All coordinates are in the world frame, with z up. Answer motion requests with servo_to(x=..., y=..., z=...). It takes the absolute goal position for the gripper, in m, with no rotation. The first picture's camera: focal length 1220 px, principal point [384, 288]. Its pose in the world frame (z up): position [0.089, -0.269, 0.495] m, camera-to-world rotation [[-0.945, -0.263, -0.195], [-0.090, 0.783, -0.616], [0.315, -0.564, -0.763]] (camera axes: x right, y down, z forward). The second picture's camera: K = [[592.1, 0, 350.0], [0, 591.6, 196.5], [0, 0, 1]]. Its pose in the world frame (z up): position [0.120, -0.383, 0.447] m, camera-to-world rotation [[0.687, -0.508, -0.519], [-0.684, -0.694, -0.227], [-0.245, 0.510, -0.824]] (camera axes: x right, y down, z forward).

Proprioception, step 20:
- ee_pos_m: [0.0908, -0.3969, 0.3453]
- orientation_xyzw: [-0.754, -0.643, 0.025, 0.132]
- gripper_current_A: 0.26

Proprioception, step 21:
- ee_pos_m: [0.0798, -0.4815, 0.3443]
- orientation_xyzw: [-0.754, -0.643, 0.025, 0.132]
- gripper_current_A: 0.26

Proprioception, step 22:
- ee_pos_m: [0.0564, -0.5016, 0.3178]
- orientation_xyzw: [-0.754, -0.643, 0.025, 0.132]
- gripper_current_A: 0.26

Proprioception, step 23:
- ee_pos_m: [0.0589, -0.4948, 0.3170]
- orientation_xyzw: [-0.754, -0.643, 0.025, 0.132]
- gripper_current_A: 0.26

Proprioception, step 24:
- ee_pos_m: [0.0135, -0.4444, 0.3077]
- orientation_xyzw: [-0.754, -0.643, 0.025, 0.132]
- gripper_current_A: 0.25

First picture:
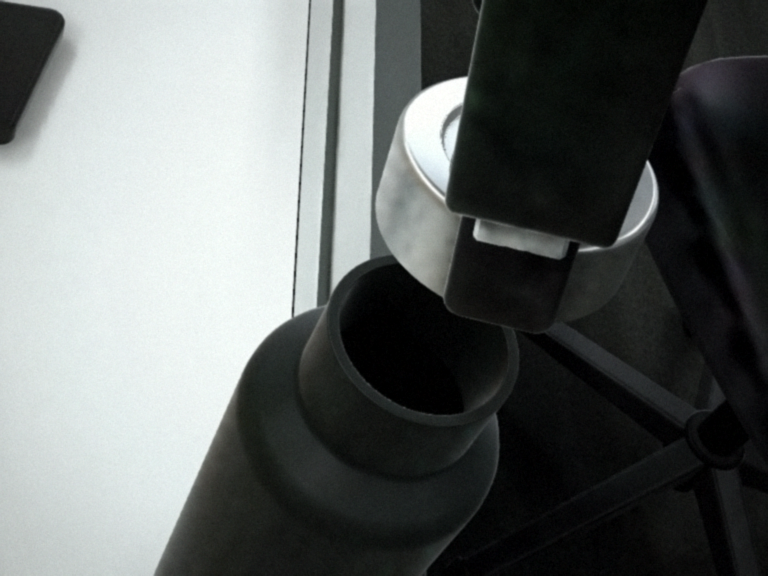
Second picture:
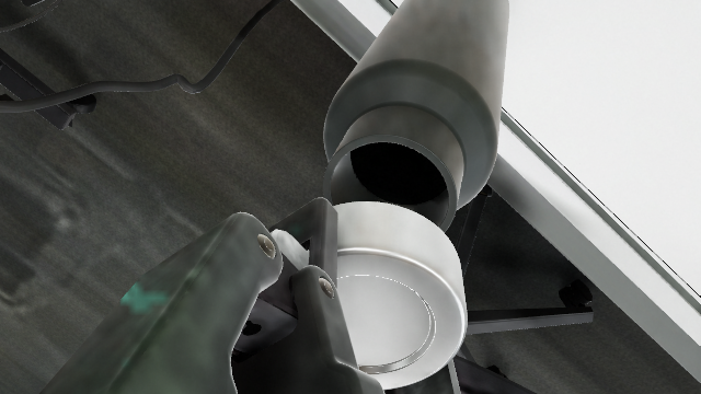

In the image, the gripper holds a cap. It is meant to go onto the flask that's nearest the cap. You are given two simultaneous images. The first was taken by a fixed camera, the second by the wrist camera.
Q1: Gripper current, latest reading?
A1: 0.25 A

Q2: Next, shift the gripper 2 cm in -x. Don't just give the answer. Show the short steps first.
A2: Now at [0.0135, -0.4444, 0.3077]
Move by [-0.0200, 0.0000, 0.0000]
x: 0.0135 - 0.0200 = -0.0065
y: -0.4444 + 0.0000 = -0.4444
z: 0.3077 + 0.0000 = 0.3077
=> servo_to(x=-0.0065, y=-0.4444, z=0.3077)

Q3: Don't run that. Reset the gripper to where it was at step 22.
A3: servo_to(x=0.0564, y=-0.5016, z=0.3178)
